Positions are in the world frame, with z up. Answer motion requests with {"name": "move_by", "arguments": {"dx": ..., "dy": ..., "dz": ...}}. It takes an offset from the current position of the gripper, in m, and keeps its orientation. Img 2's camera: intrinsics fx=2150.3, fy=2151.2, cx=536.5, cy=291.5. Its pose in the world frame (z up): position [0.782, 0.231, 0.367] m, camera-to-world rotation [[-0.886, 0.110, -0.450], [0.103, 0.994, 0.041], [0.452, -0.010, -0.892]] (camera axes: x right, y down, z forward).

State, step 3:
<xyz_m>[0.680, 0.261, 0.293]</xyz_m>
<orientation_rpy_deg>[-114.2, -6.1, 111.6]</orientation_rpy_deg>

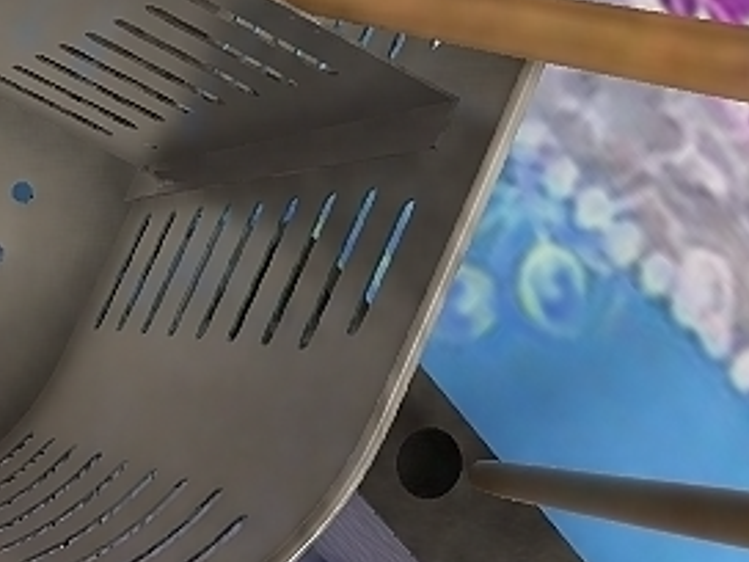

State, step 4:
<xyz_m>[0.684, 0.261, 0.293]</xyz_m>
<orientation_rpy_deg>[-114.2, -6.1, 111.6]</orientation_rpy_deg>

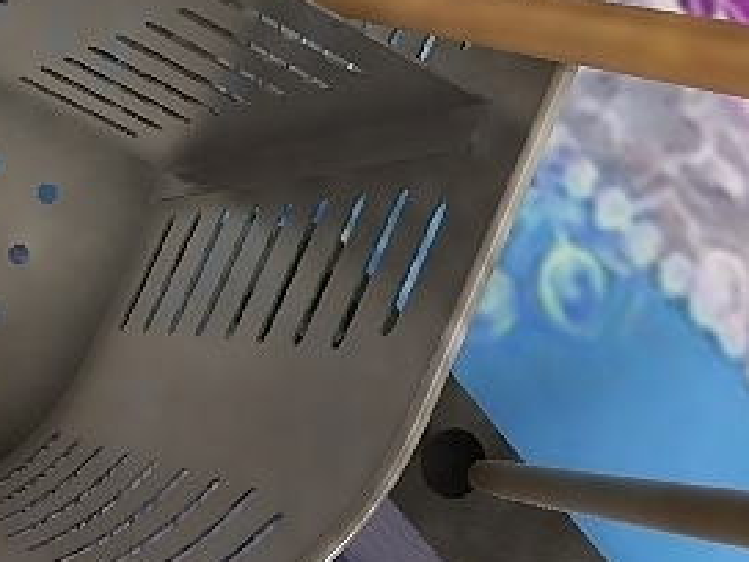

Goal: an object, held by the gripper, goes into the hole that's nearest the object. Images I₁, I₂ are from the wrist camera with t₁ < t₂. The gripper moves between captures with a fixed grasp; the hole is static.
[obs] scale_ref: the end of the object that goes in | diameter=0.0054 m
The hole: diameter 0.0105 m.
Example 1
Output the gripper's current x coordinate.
0.684
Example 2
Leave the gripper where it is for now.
{"name": "move_by", "arguments": {"dx": 0.000, "dy": 0.000, "dz": 0.000}}
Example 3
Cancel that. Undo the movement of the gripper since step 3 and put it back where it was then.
{"name": "move_by", "arguments": {"dx": -0.004, "dy": 0.000, "dz": 0.000}}
